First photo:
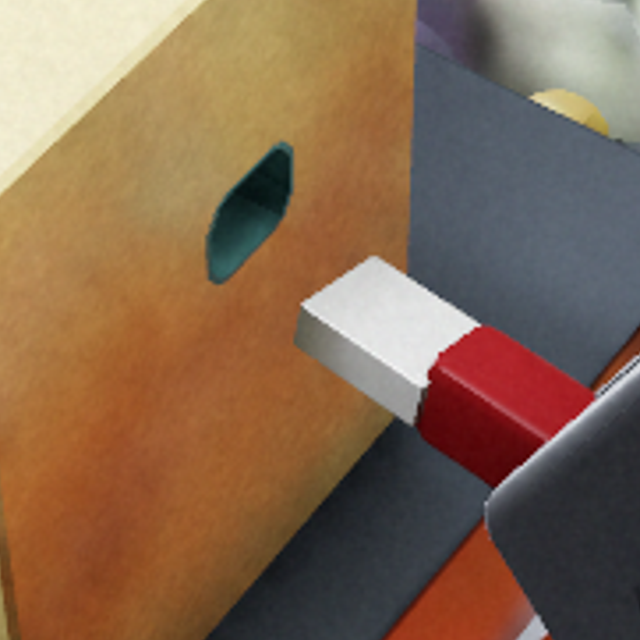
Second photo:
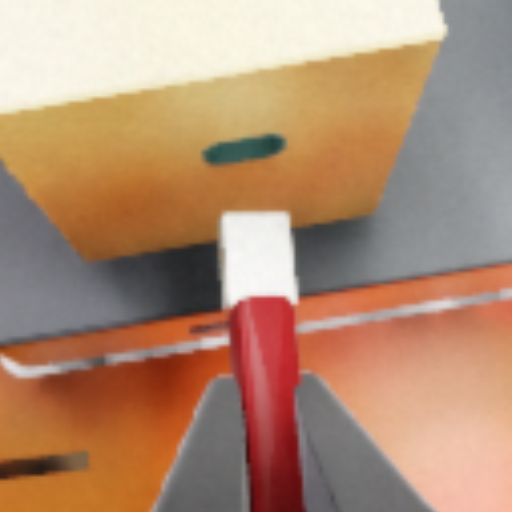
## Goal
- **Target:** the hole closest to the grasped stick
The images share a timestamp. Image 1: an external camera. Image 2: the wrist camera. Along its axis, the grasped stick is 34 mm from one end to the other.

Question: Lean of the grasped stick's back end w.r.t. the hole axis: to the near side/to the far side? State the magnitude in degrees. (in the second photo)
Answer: 0°
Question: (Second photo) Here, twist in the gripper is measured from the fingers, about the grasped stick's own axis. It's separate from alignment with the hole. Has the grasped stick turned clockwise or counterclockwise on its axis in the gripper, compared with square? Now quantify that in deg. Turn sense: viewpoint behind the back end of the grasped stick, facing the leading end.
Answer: 11° clockwise
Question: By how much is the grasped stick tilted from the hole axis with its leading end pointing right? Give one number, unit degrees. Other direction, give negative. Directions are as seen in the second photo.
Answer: 6
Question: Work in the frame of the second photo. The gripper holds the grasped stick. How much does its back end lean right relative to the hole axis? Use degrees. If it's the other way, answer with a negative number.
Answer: -6
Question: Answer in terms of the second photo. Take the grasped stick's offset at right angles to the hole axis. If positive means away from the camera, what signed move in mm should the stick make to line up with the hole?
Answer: -3.8 mm
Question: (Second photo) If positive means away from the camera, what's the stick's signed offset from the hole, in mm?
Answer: +3.8 mm
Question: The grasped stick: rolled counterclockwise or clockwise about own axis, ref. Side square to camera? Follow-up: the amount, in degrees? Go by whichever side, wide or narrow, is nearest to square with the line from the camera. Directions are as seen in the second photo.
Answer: Hard to tell from this view: somewhere between 27° clockwise and 1° counterclockwise. I'd look again from closer, or from another side.
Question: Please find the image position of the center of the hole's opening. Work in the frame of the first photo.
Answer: (250, 213)
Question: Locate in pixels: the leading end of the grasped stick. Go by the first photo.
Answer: (332, 298)
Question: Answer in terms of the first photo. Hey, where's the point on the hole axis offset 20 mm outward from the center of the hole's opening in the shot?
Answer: (502, 349)
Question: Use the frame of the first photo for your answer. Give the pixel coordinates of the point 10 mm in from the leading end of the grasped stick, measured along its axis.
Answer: (449, 377)
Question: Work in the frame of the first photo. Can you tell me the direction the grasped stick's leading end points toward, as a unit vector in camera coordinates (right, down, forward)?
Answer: [-0.76, -0.47, 0.45]
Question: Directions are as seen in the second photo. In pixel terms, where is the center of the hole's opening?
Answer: (244, 150)
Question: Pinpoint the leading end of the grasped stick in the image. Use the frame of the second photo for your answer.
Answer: (252, 216)
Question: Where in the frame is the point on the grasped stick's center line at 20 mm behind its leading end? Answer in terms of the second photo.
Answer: (267, 396)
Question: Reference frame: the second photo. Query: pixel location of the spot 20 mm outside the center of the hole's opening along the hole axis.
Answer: (275, 324)
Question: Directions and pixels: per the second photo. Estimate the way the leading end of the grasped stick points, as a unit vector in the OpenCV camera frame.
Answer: [-0.05, -0.92, 0.39]
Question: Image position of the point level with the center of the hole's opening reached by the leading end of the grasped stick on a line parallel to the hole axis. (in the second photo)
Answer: (242, 160)
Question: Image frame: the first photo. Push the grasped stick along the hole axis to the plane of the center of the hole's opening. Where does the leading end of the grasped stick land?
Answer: (249, 253)
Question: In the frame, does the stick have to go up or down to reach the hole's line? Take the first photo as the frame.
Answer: It has to go up in the frame.
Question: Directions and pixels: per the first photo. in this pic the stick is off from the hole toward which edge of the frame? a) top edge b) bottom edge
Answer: b
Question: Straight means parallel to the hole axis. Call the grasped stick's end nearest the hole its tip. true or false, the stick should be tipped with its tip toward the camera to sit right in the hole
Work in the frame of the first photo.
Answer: true
